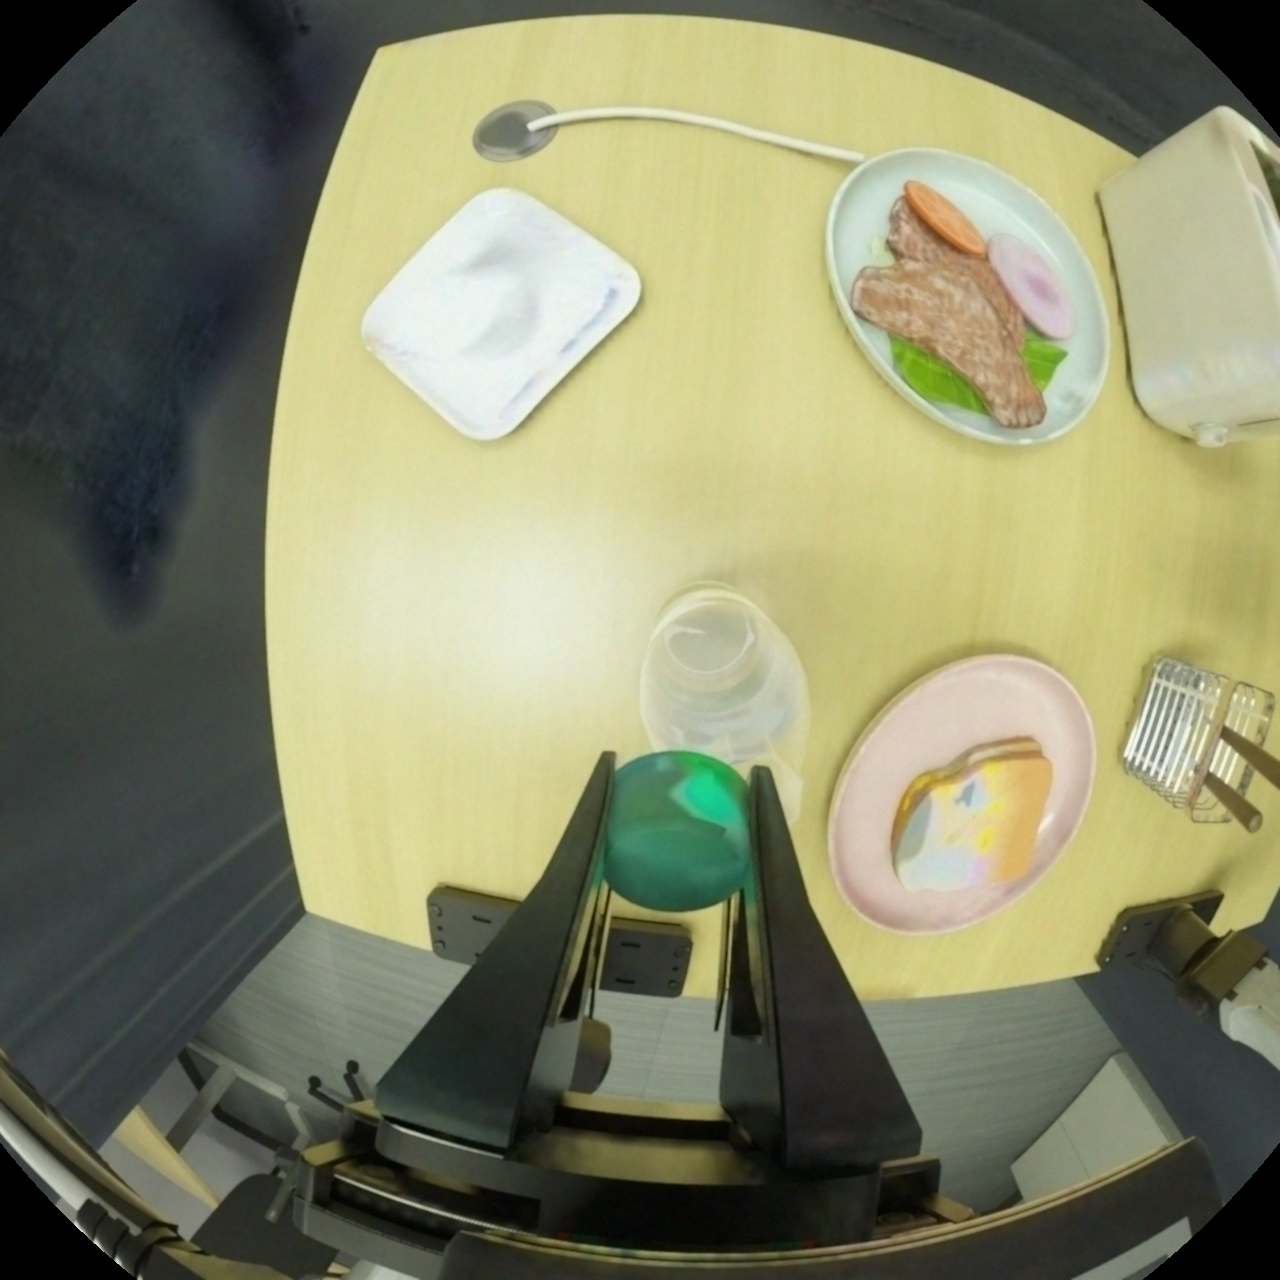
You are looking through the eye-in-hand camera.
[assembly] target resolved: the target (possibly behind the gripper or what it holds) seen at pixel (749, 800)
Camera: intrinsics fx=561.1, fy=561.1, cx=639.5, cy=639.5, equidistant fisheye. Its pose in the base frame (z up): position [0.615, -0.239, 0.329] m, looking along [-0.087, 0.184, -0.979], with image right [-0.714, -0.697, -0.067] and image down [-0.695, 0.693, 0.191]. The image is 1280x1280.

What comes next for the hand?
Swing the held object's back end 4 deg right and 18 deg toward the camera, pivoting on its leading end. Move the held object 15.9 mm right and 4.1 mm away from the camera. Then push it straight on.
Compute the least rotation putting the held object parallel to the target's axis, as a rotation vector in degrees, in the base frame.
[14, 12, 0]
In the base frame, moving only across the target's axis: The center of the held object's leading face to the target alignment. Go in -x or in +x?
-x
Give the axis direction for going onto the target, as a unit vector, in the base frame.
[0.00, 0.00, -1.00]
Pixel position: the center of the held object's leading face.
[677, 806]
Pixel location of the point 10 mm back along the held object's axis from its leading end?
[675, 841]
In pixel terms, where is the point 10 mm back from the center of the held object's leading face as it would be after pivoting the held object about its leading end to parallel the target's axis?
[676, 829]
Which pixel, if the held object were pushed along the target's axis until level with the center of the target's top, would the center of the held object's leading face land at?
[677, 794]
